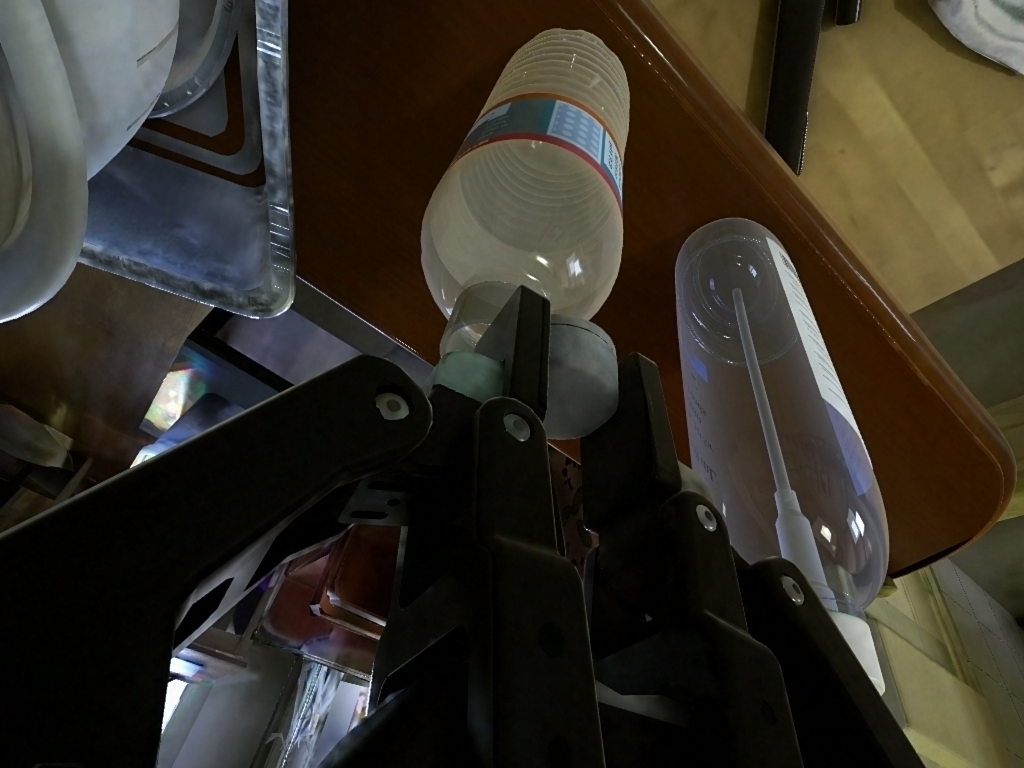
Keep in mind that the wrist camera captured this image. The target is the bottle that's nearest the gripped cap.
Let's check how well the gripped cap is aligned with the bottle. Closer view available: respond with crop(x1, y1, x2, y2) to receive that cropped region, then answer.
crop(330, 160, 770, 600)
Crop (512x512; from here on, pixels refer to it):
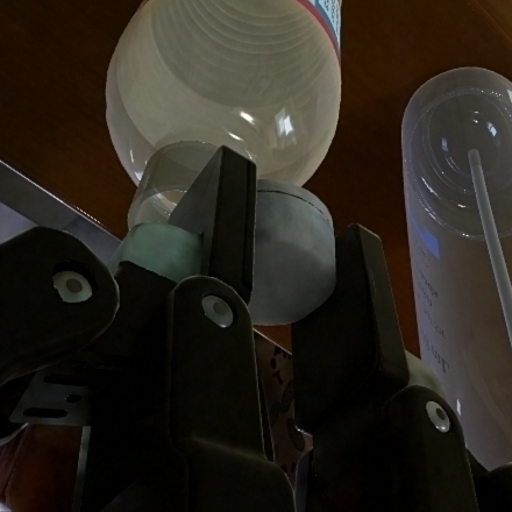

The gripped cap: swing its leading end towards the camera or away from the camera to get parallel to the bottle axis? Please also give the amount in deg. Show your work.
If it were straight, the gripped cap would be seen about 43° from end-on
It's seen about 43° from end-on
Its rear end leans 43 - 43 = 0°
So: 0°

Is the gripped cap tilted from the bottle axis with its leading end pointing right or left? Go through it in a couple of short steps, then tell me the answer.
Leading end at (266, 229)
10 mm back along its center line: (264, 265)
If it were straight, that would be at (261, 264)
The difference has a component of 3.6 px right
At about 5.23 px/mm, that's 3.6 / 5.23 = 0.7 mm
Its rear end leans asin(0.7 / 10) = 4° that way, so its leading end points left
So: left

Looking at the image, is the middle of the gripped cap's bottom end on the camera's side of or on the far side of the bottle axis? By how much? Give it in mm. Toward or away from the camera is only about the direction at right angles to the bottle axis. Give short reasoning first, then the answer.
Leading end at (266, 229), bottle at (185, 231)
Gap along the axis ≈ 3.2 mm
Pushed straight on, it lands at (268, 218)
Its miss has a component of 30.7 px towards the camera
Scale that way ≈ 3.44 px/mm
Offset = 30.7 / 3.44 = 8.9 mm
So: 8.9 mm to the camera's side

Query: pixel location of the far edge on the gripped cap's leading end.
(254, 273)

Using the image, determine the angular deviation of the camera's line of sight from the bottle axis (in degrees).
45

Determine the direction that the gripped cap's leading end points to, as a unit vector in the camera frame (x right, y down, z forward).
[0.09, -0.72, 0.69]

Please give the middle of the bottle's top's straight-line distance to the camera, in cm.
13.3 cm
